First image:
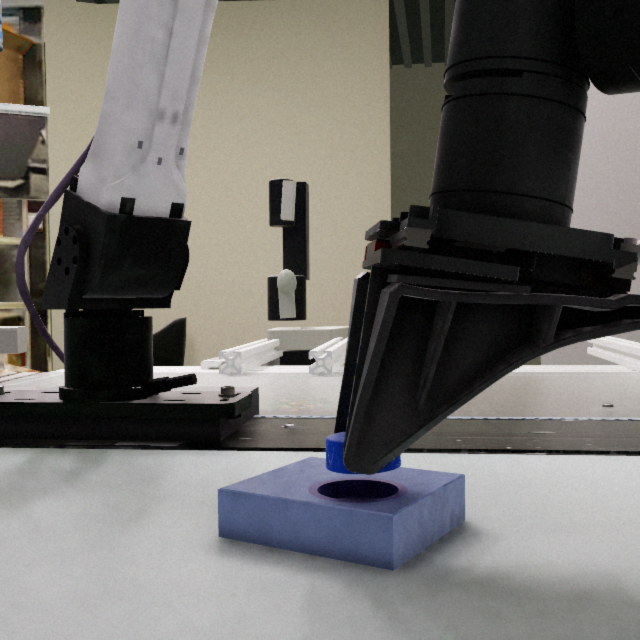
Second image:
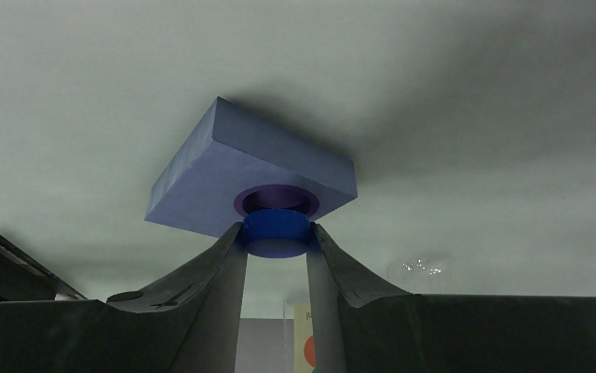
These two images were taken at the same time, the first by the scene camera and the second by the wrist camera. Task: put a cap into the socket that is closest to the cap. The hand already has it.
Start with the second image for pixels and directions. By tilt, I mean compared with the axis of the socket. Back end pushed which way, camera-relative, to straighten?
Toward the camera.
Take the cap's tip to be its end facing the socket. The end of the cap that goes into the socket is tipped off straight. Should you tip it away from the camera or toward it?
away
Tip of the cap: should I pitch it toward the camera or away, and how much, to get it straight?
Away, 2.0°
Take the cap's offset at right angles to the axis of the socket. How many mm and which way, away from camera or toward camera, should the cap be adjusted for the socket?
2.4 mm away from the camera.
